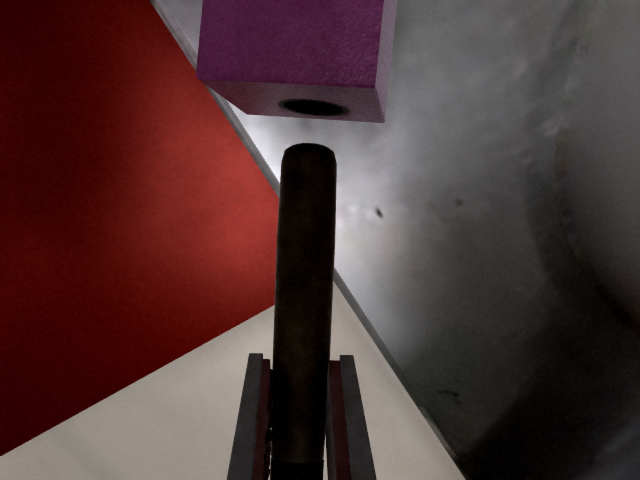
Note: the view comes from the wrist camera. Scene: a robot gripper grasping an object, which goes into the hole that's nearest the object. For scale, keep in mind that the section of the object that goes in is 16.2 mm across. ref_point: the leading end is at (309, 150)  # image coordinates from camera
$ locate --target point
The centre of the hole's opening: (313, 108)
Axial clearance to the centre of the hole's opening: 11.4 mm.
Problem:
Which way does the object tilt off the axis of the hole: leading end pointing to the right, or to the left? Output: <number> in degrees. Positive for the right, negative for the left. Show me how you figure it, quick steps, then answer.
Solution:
Leading end at (309, 150)
50 mm back along its center line: (302, 325)
If it were straight, that would be at (292, 321)
The difference has a component of 10.0 px to the right
At about 3.55 px/mm, that's 10.0 / 3.55 = 2.8 mm
Its tail end leans asin(2.8 / 50) = 3° that way, so its leading end points to the left
So: -3
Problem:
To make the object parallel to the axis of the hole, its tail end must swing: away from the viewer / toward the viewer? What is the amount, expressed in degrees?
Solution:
11 degrees away
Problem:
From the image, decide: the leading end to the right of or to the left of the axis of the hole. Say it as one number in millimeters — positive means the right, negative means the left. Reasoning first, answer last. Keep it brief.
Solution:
Leading end at (309, 150), hole at (313, 108)
Gap along the axis ≈ 11.4 mm
Pushed straight in, it lands at (313, 110)
Its miss has a component of 0.0 px to the left
Scale that way ≈ 3.51 px/mm
Offset = 0.0 / 3.51 = 0.0 mm
So: 0.0
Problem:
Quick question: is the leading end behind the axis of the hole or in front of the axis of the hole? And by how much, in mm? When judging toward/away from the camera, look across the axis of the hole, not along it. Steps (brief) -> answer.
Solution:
Leading end at (309, 150), hole at (313, 108)
Gap along the axis ≈ 11.4 mm
Pushed straight in, it lands at (313, 110)
Its miss has a component of 2.5 px away from the viewer
Scale that way ≈ 0.76 px/mm
Offset = 2.5 / 0.76 = 3.3 mm
So: 3.3 mm behind
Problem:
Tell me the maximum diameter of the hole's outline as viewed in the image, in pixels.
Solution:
61
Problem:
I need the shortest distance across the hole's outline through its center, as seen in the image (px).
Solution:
13
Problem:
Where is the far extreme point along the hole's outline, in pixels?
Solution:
(313, 114)
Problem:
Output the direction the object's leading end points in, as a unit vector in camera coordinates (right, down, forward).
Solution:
[0.03, -0.98, 0.17]
